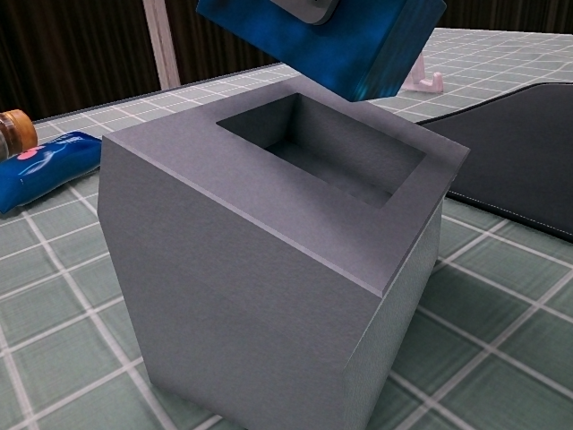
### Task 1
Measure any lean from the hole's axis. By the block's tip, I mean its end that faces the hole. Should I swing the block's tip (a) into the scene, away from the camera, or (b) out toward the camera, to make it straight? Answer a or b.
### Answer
a
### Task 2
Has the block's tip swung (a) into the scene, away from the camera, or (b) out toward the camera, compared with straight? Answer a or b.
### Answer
b
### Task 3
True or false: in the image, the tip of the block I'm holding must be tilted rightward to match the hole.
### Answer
True
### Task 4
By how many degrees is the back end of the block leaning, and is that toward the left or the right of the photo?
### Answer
8°, toward the right.
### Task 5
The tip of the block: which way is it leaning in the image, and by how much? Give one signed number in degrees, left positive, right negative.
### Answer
8°
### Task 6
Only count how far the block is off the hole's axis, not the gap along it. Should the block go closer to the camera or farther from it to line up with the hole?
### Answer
Closer
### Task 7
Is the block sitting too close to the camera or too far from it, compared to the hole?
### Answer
Too far
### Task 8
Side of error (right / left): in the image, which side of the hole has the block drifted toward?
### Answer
Left
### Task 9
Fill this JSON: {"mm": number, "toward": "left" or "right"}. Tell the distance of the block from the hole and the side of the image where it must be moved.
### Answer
{"mm": 18.5, "toward": "right"}
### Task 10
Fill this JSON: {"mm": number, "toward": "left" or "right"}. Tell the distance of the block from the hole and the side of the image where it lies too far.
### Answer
{"mm": 18.5, "toward": "left"}
